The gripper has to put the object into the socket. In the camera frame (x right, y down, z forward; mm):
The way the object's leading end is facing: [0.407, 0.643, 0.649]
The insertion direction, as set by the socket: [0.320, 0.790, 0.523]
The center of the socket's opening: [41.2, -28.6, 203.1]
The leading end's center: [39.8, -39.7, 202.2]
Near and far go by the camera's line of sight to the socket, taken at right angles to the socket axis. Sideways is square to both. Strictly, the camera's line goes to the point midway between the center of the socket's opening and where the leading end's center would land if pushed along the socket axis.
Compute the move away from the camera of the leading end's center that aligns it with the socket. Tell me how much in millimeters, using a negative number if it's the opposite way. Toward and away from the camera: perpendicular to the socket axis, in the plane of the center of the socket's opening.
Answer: -5.5

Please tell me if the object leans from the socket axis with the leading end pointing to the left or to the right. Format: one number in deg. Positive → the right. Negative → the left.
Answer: 5

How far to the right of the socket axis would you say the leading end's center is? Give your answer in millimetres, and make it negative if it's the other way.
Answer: 1.5

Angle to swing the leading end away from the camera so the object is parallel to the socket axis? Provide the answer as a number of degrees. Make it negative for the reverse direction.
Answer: -11
